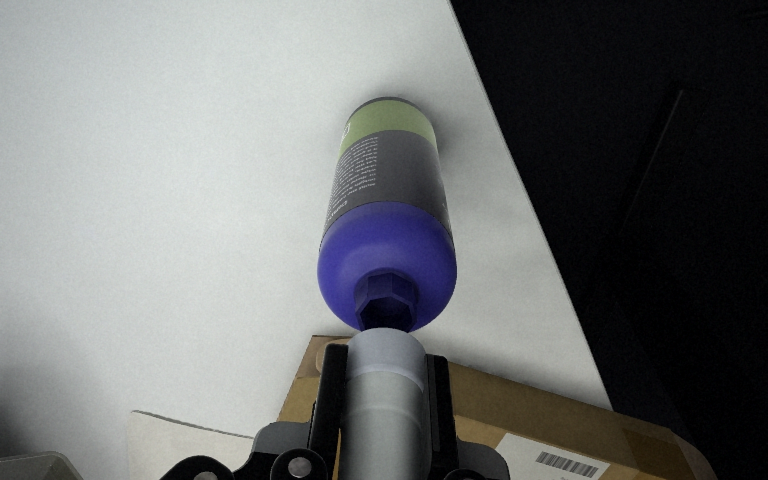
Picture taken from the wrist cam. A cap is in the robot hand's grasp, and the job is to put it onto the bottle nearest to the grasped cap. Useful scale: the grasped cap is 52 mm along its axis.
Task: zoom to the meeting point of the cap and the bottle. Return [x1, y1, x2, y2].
[250, 190, 540, 480]
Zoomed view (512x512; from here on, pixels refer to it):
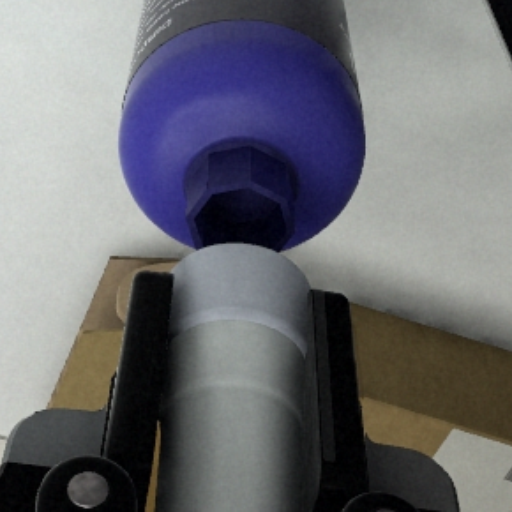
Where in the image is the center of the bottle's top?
x=240, y=225
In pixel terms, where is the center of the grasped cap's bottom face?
x=237, y=294
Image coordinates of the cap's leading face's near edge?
x=238, y=241
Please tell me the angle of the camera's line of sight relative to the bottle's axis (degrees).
39°
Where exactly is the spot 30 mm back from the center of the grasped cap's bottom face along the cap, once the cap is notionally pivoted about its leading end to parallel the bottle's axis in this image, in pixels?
x=235, y=439
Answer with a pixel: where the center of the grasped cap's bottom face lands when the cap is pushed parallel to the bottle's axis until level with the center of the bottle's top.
x=238, y=238
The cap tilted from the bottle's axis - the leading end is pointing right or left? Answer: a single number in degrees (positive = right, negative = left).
2
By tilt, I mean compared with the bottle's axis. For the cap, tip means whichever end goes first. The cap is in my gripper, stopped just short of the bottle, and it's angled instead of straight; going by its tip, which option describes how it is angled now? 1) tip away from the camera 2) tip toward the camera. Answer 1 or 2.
2
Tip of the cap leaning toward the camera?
Yes
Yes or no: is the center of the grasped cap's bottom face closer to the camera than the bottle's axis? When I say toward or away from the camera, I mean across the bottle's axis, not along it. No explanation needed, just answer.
no
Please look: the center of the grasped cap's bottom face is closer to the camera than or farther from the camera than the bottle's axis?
farther
